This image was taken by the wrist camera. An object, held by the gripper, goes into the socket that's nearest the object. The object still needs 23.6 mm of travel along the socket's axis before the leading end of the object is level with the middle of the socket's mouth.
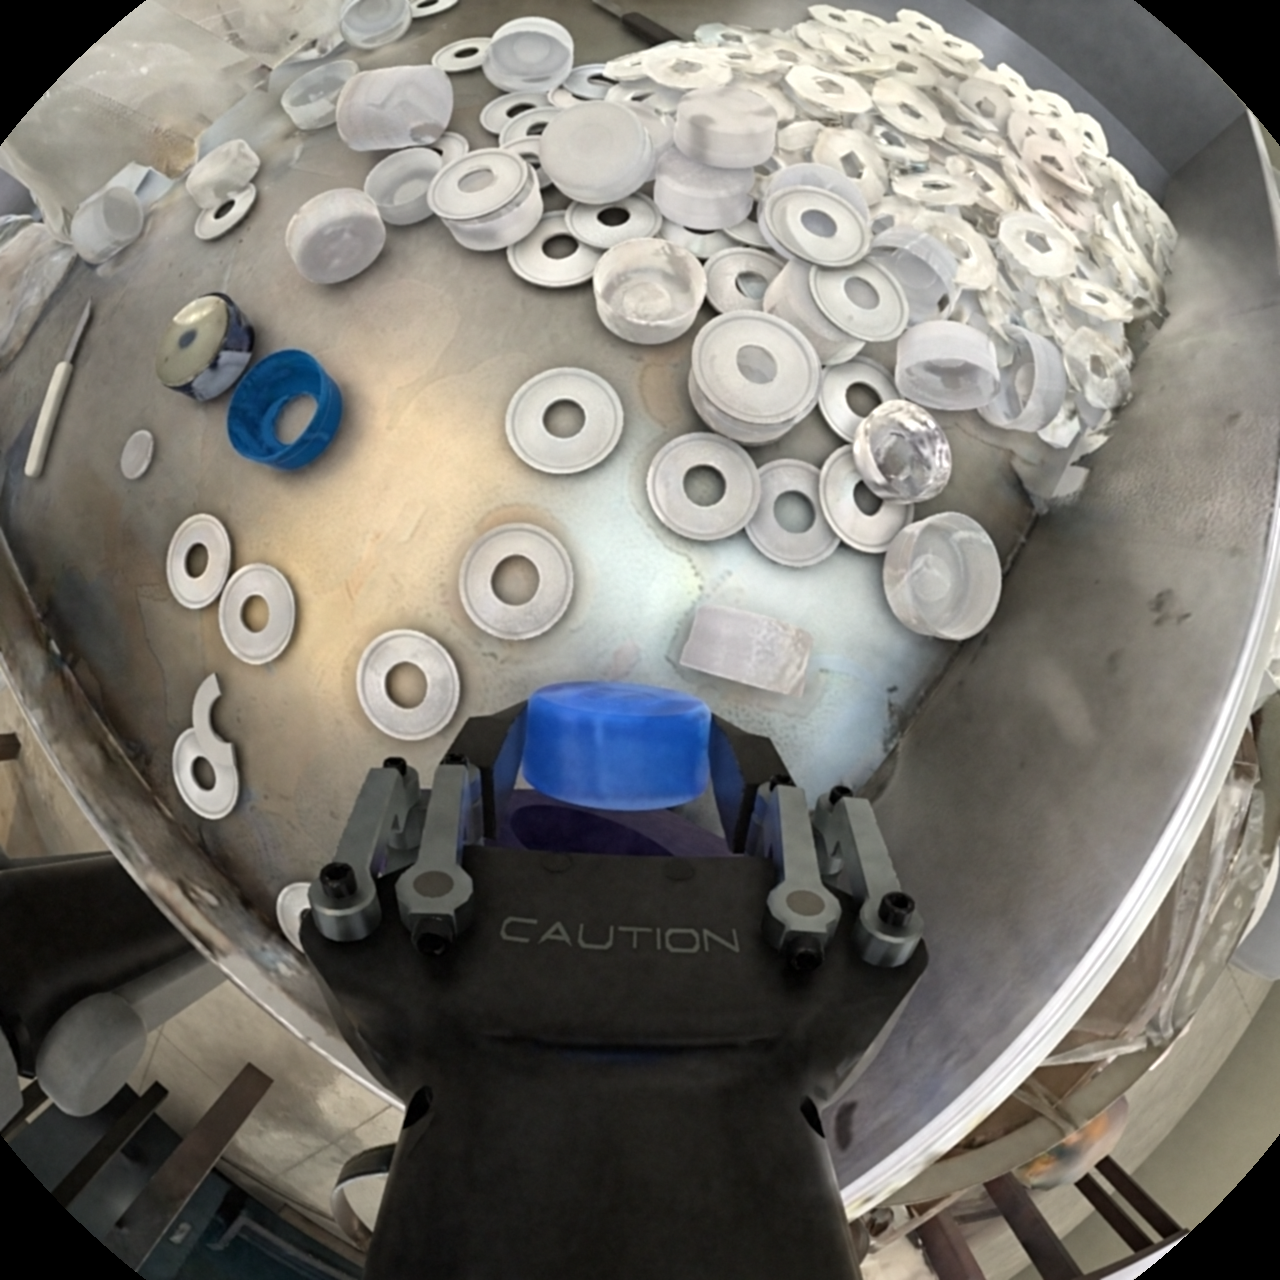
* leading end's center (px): (614, 774)
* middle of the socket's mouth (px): (600, 846)
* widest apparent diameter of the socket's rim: 190 px
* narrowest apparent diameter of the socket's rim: 68 px
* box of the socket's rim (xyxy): [509, 804, 688, 897]
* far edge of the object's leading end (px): (622, 748)
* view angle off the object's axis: 71°
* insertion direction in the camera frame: [-0.35, 0.94, -0.01]
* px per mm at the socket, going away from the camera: 1.1
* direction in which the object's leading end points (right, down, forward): [-0.08, 0.99, 0.09]
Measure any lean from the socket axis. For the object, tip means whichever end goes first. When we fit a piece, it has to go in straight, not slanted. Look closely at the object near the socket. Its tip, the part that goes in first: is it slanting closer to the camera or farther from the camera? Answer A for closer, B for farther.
B
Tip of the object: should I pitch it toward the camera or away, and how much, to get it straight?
Toward, 7°
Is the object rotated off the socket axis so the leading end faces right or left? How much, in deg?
15° right
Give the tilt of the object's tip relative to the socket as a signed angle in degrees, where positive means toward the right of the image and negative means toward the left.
+15°
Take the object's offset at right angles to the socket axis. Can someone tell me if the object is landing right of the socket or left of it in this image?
It's landing left of it.
